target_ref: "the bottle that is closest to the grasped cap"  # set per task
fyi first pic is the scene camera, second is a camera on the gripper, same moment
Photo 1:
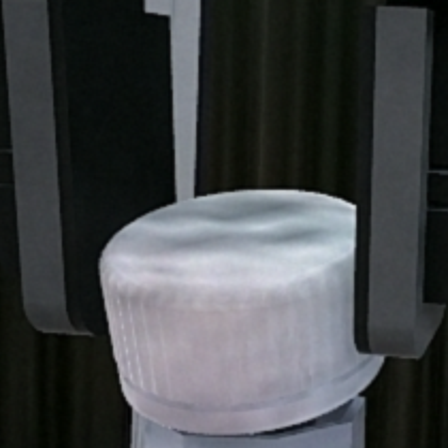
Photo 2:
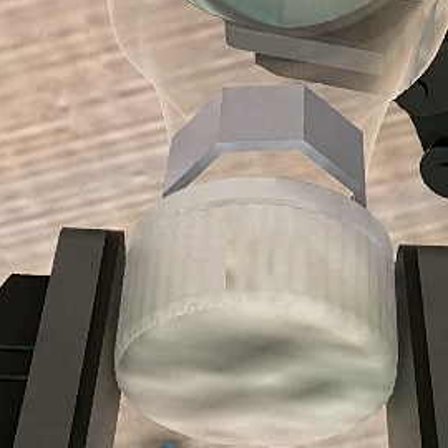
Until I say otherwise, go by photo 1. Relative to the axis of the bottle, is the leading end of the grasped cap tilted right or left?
right

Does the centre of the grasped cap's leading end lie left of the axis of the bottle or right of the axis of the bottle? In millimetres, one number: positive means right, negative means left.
-0.5

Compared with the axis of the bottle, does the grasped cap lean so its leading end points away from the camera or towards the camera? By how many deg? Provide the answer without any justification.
away, 18°
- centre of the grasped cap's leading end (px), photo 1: [258, 356]
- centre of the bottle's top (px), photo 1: [261, 405]
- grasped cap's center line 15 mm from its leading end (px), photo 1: [247, 246]
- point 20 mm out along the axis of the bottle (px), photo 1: [266, 245]
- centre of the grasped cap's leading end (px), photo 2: [260, 257]
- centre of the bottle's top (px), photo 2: [266, 227]
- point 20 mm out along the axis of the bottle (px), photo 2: [261, 332]
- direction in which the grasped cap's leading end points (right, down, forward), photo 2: [0.02, -0.75, 0.66]
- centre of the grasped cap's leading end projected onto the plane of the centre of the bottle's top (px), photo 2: [261, 227]
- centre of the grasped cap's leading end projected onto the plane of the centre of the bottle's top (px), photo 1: [257, 405]
